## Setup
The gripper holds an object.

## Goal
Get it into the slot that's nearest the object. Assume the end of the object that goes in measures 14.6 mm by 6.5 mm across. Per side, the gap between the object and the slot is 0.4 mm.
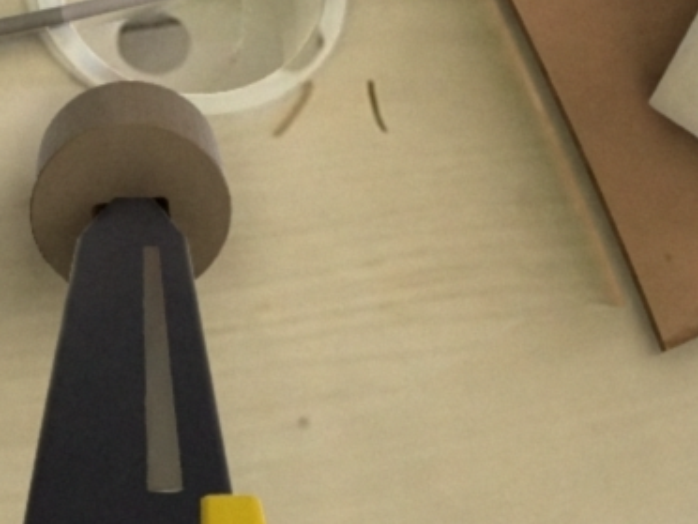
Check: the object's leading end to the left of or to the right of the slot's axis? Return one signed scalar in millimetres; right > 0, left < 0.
0.5

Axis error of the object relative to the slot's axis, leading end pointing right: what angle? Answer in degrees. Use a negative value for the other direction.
1

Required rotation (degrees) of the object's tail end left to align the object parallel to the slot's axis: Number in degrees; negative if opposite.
-1

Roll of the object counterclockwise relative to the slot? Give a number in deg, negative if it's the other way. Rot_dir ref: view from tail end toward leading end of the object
-7

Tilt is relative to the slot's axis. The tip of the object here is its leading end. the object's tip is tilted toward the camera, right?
no

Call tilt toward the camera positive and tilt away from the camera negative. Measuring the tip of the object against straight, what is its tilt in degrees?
-5°

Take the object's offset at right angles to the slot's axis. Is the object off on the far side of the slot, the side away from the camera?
No

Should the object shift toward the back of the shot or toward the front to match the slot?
Toward the back
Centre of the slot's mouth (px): (131, 216)
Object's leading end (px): (132, 203)
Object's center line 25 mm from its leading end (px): (132, 254)
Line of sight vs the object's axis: 21 degrees
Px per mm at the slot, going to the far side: 4.6
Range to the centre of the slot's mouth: 19.7 cm
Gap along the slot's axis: 1.4 mm
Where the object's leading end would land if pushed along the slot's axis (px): (132, 199)
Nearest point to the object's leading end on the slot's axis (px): (131, 219)
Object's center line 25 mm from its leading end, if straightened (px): (135, 266)
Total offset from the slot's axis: 3.6 mm
